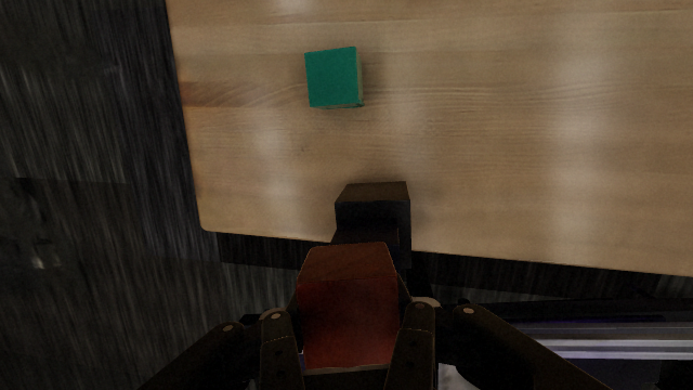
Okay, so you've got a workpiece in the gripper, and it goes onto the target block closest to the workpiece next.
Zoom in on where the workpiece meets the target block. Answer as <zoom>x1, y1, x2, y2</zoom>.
<zoom>260, 200, 430, 370</zoom>
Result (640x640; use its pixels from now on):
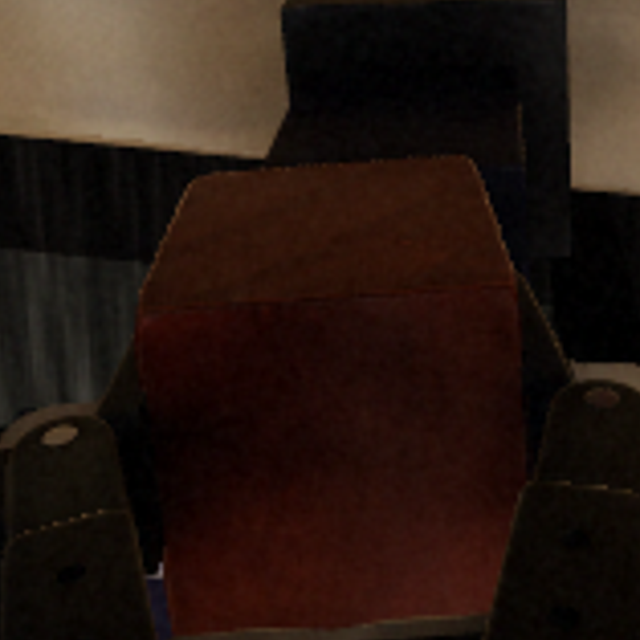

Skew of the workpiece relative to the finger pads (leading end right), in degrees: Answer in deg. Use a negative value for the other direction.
0

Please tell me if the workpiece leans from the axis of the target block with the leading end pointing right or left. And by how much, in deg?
left, 7°

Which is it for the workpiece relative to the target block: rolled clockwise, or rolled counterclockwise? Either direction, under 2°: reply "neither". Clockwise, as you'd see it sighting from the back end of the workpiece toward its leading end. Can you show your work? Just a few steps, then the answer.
Across its leading end, its midline runs from [206, 304] to [480, 285]
Matched to the target block, that would run from [206, 303] to [480, 287]
So it's rolled about 1° counterclockwise
Answer: neither

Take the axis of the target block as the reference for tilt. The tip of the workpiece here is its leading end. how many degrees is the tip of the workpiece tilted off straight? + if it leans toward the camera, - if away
-9°

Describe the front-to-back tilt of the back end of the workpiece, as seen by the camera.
Leaning toward the camera

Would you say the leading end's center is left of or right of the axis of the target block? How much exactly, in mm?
left, 9.3 mm

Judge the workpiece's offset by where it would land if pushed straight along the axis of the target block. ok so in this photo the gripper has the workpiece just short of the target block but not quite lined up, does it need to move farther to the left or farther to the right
farther to the right

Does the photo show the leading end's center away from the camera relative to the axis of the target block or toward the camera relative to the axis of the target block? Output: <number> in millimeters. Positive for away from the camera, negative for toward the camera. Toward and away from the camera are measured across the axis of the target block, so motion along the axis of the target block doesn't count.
-1.5

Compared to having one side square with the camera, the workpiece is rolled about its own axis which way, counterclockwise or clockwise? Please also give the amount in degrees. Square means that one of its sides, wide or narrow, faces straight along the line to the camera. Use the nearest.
counterclockwise, 5°
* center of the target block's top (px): [396, 284]
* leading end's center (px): [343, 295]
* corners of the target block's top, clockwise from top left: [257, 167], [525, 167], [531, 398], [282, 388]
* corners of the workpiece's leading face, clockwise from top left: [192, 171], [471, 150], [488, 414], [220, 432]
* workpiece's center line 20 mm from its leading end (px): [342, 354]
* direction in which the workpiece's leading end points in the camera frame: [0.02, -0.15, 0.99]
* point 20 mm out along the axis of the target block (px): [385, 353]
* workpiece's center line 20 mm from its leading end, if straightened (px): [325, 368]
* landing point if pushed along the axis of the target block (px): [349, 267]
